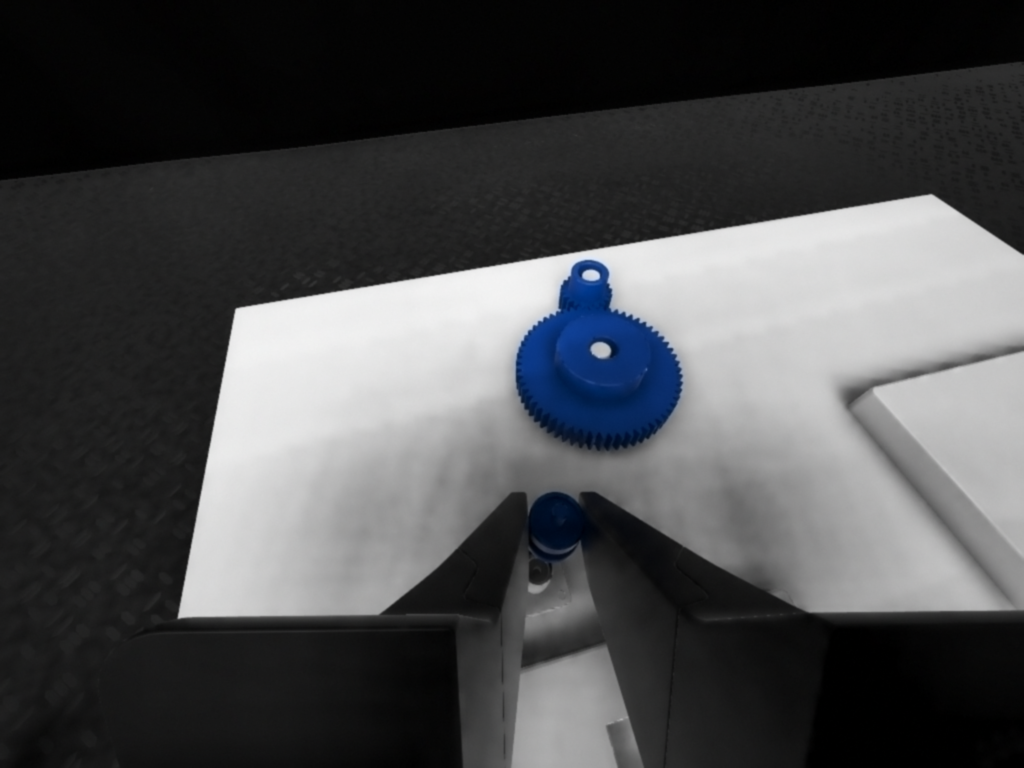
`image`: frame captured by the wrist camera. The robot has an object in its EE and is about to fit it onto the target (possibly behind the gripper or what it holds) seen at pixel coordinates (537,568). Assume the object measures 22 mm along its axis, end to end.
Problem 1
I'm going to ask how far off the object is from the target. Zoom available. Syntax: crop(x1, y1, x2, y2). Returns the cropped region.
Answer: crop(460, 450, 630, 620)
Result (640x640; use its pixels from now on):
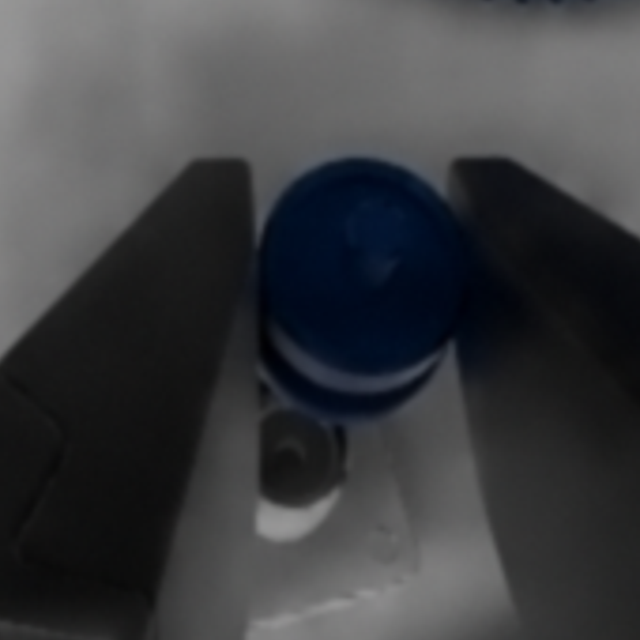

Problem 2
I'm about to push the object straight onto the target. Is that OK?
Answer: No. Shift the object 3.9 mm to the left and 8.3 mm toward the bottom of the picture. Then slide it straight on.
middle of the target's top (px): (292, 447)
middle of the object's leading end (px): (343, 315)
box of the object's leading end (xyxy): [241, 212, 446, 426]
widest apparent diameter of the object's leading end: 217 px
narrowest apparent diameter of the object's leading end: 202 px
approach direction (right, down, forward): [0.00, 0.56, 0.83]
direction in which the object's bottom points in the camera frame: [-0.01, 0.54, 0.84]

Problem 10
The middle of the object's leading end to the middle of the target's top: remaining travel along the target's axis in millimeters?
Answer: Hard to tell from nearly end-on: about 0 to 9 mm. A look from the side would settle it.
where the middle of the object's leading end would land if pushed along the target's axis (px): (341, 323)
